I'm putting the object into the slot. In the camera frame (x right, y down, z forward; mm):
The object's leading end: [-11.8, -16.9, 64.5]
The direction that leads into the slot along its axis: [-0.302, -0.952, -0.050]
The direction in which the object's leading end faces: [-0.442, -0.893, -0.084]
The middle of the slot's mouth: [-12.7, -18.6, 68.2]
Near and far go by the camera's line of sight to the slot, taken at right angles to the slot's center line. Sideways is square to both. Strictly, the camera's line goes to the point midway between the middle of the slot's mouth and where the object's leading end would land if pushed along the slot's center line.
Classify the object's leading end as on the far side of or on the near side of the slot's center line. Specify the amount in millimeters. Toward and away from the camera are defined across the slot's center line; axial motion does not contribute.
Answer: 3.8 mm to the near side

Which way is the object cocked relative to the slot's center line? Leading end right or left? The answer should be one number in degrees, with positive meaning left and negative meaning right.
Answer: 8.8

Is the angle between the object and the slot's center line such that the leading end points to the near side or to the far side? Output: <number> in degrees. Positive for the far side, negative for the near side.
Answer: -1.2
